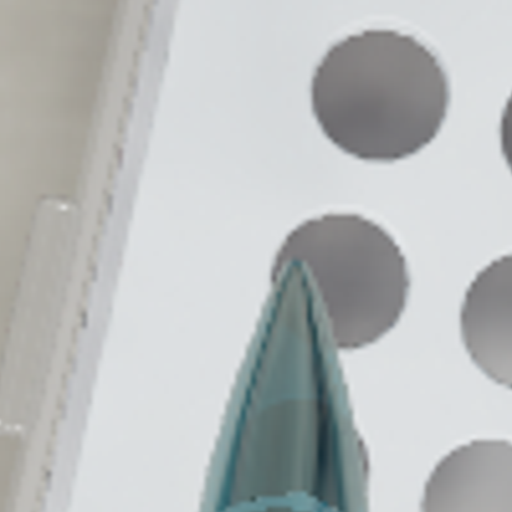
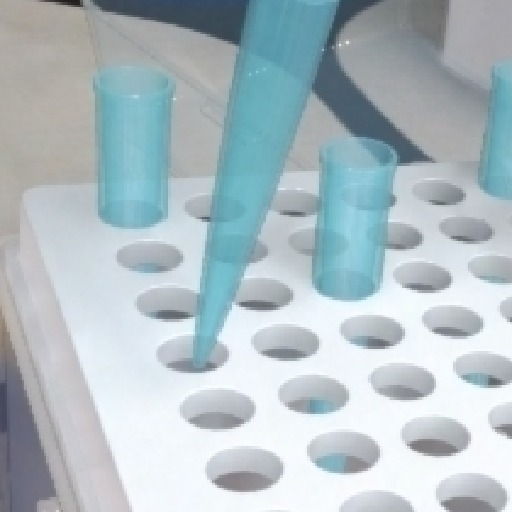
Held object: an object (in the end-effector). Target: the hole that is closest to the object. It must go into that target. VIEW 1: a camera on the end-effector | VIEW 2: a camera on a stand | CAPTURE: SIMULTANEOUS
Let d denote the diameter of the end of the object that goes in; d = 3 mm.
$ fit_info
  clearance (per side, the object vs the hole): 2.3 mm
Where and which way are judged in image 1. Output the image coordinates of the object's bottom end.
(296, 272)

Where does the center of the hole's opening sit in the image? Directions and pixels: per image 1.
(340, 278)

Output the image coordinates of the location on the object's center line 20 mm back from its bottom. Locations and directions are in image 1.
(291, 372)

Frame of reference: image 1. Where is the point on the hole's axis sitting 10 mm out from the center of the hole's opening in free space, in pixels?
(344, 271)

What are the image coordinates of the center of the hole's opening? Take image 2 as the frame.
(217, 407)

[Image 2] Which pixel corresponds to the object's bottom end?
(199, 362)

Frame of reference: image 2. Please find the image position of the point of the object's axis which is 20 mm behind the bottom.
(232, 233)

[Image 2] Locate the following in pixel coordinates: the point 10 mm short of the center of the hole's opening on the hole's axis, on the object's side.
(223, 332)

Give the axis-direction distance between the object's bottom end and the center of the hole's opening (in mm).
7 mm

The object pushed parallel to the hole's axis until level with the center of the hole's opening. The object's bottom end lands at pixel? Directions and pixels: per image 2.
(195, 413)

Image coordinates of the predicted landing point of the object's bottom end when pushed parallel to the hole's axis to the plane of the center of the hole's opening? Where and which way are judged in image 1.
(295, 277)

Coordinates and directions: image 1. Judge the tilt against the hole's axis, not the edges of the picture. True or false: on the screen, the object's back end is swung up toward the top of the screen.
False

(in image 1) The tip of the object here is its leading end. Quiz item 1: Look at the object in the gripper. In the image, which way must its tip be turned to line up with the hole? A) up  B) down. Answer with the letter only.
B

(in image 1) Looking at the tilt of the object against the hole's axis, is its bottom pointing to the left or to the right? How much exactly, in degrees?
right, 1 degree

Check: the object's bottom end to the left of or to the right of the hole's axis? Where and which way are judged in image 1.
left

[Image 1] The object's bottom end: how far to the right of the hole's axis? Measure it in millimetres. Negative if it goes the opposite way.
-2

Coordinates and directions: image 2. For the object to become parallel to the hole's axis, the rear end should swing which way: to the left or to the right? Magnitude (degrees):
left, 7 degrees

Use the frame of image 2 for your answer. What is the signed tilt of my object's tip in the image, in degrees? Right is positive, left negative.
-7°

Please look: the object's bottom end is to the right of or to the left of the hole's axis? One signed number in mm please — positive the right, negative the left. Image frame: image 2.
-2

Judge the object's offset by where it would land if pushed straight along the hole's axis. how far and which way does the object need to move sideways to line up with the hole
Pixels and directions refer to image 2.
2 mm right
